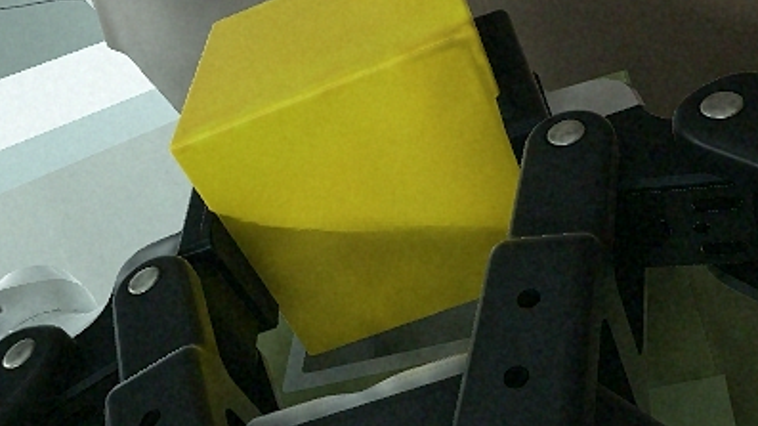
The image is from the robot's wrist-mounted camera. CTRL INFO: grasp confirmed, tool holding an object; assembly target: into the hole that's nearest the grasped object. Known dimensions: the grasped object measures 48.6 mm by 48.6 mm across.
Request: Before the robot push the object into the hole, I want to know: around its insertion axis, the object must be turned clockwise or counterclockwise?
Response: Clockwise

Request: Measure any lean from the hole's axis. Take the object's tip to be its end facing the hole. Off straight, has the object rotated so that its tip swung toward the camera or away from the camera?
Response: Toward the camera

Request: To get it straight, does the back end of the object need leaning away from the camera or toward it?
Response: Toward the camera

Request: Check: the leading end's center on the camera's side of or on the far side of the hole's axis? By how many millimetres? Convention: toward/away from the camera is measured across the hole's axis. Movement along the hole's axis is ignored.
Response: camera's side, 0.5 mm
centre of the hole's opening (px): (429, 250)
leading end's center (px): (423, 233)
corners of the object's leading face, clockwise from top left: (316, 204), (513, 131), (565, 270), (309, 359)
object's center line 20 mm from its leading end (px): (385, 156)
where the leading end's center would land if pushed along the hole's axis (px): (432, 250)
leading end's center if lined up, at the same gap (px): (420, 232)
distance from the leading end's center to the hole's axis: 0.7 mm
